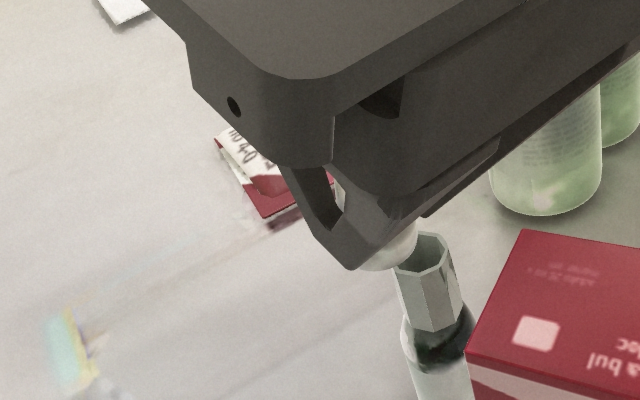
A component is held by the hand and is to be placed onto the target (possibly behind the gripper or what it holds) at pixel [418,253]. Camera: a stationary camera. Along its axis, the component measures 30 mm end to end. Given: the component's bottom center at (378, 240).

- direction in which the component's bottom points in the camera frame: [0.14, 0.76, 0.64]
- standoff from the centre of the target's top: 14.1 mm
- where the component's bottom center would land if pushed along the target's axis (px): (389, 278)

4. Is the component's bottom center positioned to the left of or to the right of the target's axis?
left

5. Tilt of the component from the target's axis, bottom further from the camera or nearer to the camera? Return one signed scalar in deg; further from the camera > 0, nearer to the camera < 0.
0.8

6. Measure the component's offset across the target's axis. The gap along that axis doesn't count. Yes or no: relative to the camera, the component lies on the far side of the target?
No

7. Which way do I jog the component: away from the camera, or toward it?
away

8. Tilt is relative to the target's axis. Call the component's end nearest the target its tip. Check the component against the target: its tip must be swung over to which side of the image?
Right
